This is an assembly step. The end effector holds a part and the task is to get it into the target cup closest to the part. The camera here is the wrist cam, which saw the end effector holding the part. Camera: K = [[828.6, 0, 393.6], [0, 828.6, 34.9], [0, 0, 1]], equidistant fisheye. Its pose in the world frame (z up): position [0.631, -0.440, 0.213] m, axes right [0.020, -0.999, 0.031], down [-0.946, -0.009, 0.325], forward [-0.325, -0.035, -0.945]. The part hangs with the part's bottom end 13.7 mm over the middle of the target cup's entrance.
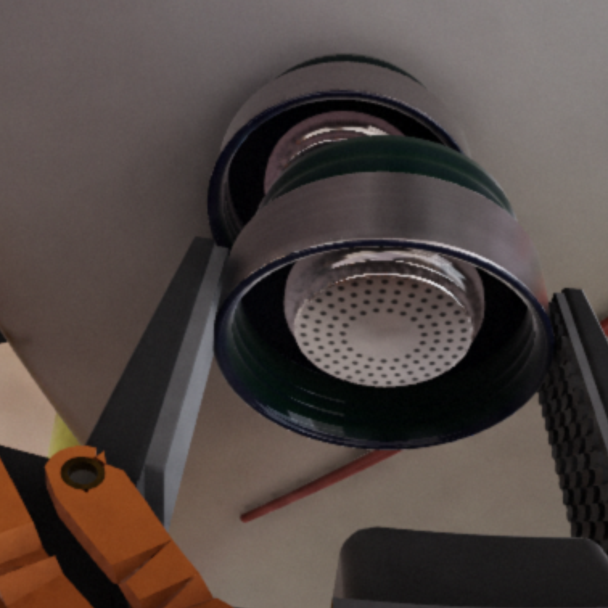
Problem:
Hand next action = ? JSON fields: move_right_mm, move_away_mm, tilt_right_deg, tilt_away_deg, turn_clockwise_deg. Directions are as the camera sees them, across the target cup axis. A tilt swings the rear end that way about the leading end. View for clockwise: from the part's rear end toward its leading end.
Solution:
{"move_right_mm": -10.3, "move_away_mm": 3.2, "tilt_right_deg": 2, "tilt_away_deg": -11, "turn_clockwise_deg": 0}

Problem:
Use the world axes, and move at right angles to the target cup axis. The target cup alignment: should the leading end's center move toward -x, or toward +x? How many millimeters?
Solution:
-x, 3.2 mm

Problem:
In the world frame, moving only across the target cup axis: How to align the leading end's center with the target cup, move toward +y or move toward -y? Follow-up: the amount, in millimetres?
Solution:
+y, 10.3 mm

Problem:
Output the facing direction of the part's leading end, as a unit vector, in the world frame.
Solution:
[0.18, -0.04, -0.98]

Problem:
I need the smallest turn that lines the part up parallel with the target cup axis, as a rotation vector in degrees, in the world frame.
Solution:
[2, 11, 0]

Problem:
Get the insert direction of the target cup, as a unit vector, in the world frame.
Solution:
[0.00, 0.00, -1.00]
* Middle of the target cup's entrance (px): [343, 217]
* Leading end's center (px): [386, 236]
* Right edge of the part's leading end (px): [514, 238]
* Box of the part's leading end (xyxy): [258, 133, 514, 319]
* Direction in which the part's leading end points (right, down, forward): [0.01, -0.49, 0.87]
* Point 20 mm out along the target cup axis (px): [341, 262]
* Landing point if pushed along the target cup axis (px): [385, 206]
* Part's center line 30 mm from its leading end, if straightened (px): [389, 316]
